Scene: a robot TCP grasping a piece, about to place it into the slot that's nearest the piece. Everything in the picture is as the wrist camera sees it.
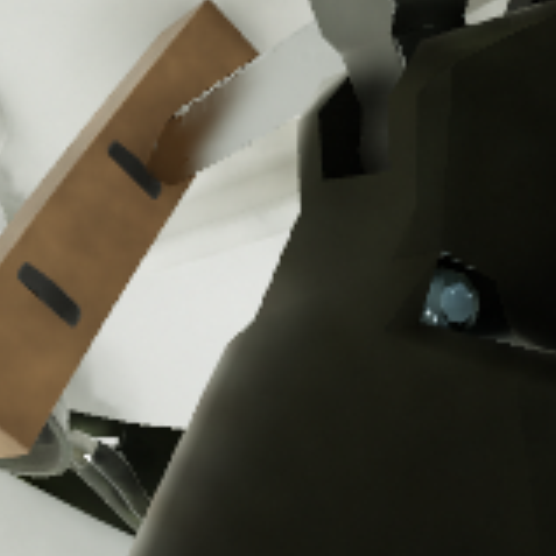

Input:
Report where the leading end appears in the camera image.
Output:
(149, 175)
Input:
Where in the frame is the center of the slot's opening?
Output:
(135, 169)
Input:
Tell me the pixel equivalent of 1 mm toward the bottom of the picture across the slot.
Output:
3.8
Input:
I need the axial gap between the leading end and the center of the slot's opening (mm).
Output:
1.7
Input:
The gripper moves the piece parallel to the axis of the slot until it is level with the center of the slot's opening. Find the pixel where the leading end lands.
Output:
(146, 176)
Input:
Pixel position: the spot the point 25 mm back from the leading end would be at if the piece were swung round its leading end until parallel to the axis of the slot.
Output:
(198, 146)
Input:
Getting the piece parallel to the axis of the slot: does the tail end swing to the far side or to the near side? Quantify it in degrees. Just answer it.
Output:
4° to the near side
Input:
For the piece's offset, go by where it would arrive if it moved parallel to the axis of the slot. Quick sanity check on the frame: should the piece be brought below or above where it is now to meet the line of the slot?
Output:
Above
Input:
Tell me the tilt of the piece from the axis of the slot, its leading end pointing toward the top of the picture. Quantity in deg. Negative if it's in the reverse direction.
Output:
-2
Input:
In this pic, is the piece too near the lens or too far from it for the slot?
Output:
Too far
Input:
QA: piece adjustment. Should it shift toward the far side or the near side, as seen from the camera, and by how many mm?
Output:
Near side, 1.9 mm
